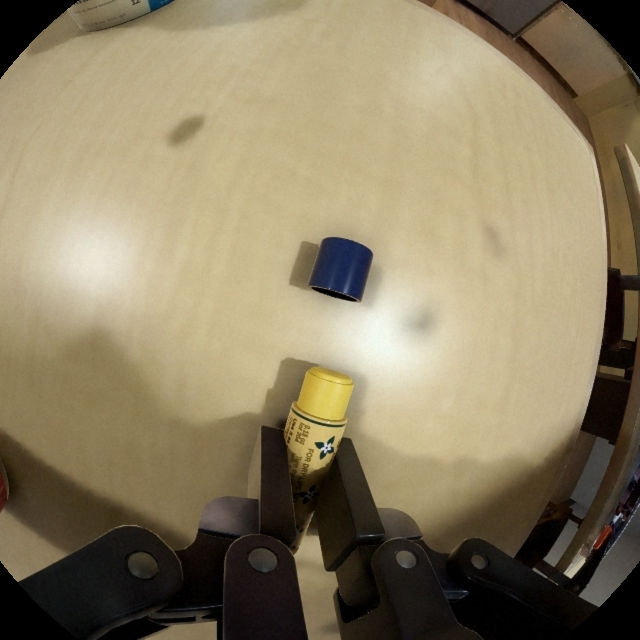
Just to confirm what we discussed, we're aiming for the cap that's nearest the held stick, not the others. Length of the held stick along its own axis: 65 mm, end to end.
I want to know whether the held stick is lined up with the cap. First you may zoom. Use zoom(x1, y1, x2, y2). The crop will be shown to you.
zoom(220, 250, 490, 520)
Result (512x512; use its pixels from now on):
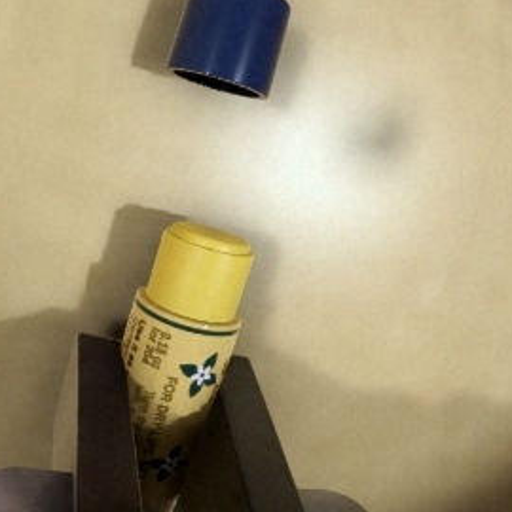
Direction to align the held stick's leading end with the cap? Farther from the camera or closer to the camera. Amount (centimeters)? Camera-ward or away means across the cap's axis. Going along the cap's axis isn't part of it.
Can't tell exactly from this view: probably between 0.30 cm closer and 0.70 cm farther. A closer look or another angle would help.
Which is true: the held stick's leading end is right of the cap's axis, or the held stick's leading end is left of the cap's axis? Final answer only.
right
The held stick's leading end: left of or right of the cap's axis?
right
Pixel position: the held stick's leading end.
[212, 232]
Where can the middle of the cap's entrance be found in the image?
[216, 84]
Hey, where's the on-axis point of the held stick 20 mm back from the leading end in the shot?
[173, 355]
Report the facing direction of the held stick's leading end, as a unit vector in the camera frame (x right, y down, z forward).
[0.28, -0.96, 0.03]
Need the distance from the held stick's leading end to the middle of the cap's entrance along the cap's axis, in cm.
2.08
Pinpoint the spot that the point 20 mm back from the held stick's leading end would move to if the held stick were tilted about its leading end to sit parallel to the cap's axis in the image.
[174, 355]
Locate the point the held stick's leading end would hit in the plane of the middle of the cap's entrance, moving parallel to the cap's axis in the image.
[253, 93]
